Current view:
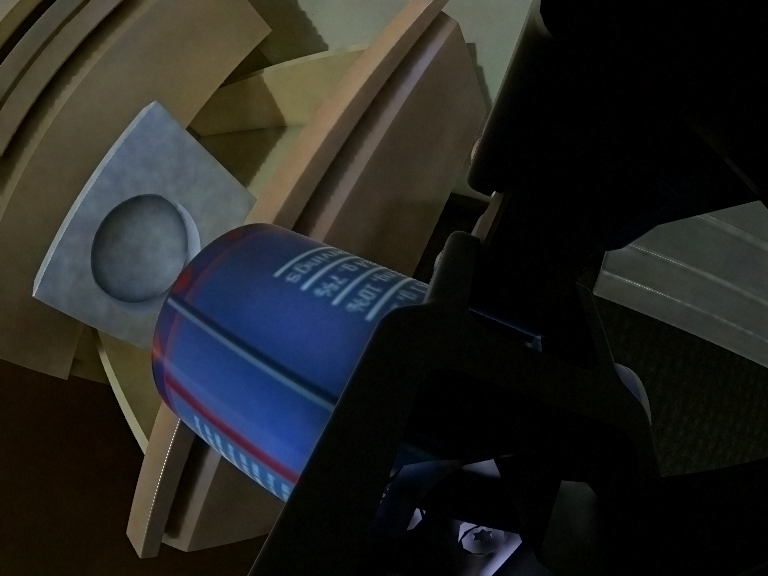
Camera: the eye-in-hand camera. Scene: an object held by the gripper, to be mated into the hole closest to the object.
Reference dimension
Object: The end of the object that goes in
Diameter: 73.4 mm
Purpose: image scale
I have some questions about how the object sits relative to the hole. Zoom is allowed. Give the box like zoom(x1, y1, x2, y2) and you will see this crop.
zoom(0, 70, 340, 410)
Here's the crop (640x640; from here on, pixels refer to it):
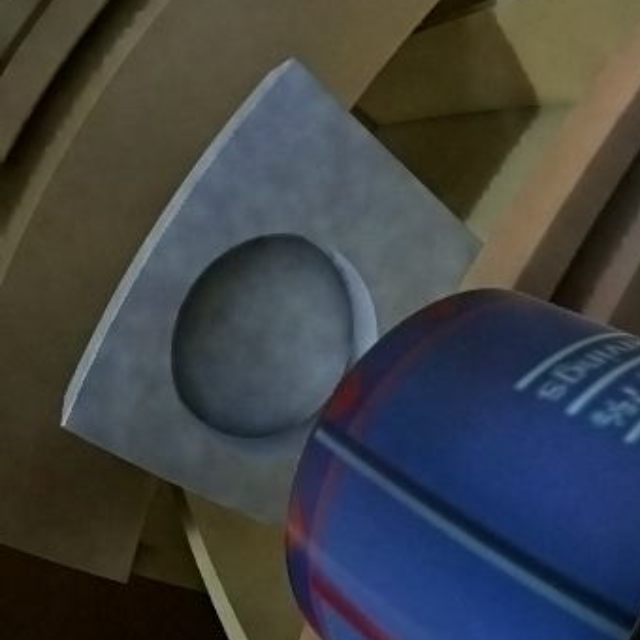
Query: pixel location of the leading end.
(451, 484)
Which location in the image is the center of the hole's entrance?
(278, 351)
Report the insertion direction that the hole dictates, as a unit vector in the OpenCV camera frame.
[-0.81, -0.29, 0.52]
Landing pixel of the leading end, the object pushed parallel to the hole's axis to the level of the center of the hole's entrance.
(280, 349)
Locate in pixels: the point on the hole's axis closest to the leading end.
(448, 487)
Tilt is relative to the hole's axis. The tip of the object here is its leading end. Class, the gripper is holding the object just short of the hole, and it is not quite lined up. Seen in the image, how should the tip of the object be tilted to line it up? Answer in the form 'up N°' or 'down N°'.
down 11°
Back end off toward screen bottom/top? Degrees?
Toward screen bottom, 11°
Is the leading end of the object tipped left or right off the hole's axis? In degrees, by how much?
10° left
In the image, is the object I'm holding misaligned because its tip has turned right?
No
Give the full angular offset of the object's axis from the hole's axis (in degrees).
15
